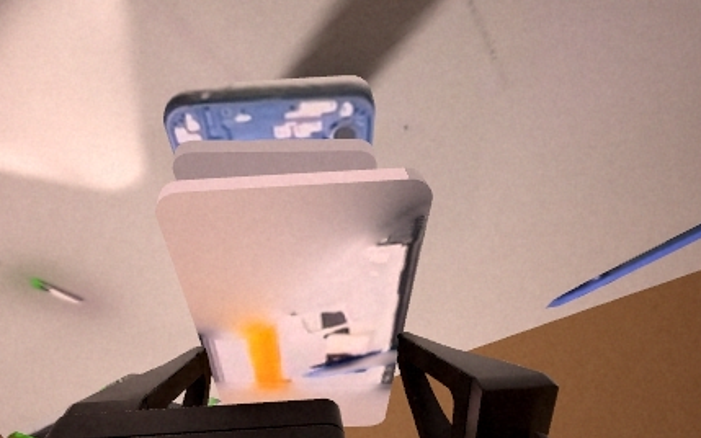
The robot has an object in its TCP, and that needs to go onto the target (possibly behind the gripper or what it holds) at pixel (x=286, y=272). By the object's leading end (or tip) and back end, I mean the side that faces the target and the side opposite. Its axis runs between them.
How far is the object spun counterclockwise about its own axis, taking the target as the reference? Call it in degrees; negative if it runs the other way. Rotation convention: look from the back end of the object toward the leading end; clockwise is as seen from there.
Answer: 0
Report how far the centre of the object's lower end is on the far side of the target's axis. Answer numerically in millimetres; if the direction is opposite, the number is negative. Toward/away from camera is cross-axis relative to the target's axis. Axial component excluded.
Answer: -13
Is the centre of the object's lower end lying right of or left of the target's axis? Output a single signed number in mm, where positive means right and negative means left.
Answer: 5
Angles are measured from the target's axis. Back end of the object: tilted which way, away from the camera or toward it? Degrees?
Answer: Toward the camera, 8°
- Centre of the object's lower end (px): (301, 333)
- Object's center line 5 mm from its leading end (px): (302, 343)
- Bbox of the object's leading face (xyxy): [152, 162, 432, 424]
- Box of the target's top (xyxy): [175, 150, 374, 345]
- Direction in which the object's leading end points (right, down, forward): [-0.05, -0.74, 0.67]
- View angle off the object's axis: 53°
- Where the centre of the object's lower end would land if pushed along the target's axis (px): (296, 255)
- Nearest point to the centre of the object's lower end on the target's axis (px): (290, 348)
